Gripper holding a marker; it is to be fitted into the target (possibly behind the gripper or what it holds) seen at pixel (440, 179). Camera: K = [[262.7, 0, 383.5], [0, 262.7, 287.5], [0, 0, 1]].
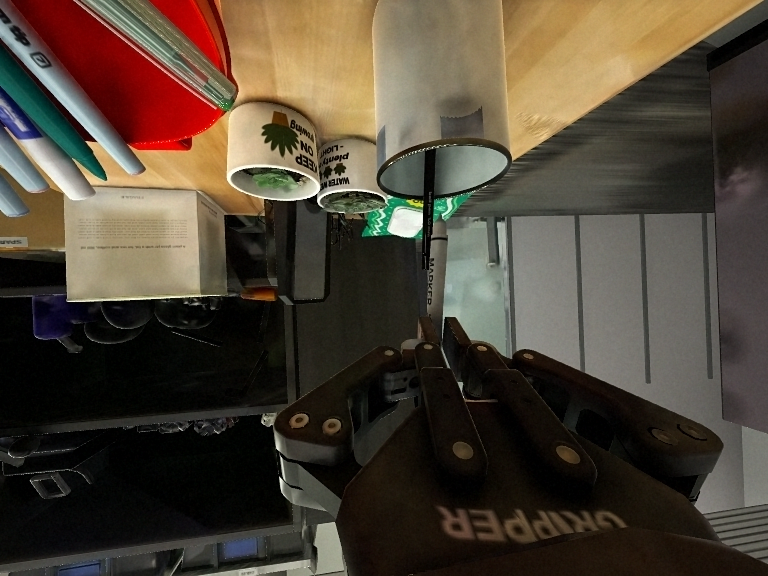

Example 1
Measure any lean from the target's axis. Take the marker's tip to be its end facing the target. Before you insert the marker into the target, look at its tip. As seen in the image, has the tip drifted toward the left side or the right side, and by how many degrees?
The right side, 5 degrees
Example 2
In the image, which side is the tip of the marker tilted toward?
Right
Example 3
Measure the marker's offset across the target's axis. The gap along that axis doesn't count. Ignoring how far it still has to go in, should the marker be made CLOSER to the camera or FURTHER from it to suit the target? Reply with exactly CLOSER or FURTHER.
CLOSER
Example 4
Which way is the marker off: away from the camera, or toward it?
away
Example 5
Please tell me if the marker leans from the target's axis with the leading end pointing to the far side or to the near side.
Far side
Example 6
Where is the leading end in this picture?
(440, 212)
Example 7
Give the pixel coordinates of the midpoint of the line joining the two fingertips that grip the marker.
(436, 328)
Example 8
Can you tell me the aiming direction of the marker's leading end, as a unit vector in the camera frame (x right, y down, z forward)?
[0.05, -1.00, 0.02]
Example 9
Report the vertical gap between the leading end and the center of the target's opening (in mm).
15 mm
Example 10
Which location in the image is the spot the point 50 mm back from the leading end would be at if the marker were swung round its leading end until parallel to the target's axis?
(444, 290)
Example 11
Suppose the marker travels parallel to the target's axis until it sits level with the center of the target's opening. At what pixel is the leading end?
(439, 189)
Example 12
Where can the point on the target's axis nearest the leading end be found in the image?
(442, 204)
